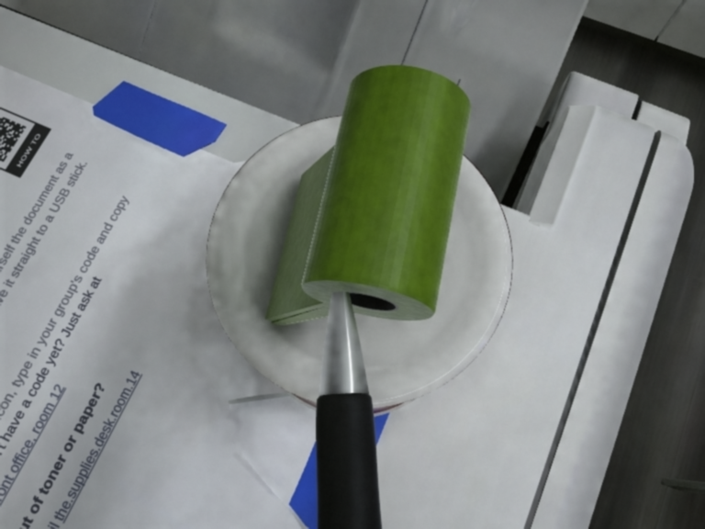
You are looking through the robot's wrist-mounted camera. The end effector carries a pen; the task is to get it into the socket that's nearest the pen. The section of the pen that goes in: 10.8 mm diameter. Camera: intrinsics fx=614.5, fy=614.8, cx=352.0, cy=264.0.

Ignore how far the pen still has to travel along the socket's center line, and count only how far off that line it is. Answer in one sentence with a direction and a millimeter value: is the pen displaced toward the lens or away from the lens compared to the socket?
It is displaced 9 mm toward the lens.
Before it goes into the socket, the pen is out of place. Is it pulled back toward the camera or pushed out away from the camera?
Pulled back
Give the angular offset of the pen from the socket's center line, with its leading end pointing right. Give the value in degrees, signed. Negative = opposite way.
-14
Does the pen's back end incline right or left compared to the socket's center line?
Right
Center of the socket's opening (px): [367, 301]
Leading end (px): [340, 293]
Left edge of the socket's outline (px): [339, 295]
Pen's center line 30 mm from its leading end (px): [346, 458]
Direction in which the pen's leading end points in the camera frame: [-0.04, -0.96, 0.27]
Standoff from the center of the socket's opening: 2 mm
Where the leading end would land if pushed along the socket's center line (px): [342, 285]
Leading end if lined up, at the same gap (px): [365, 309]
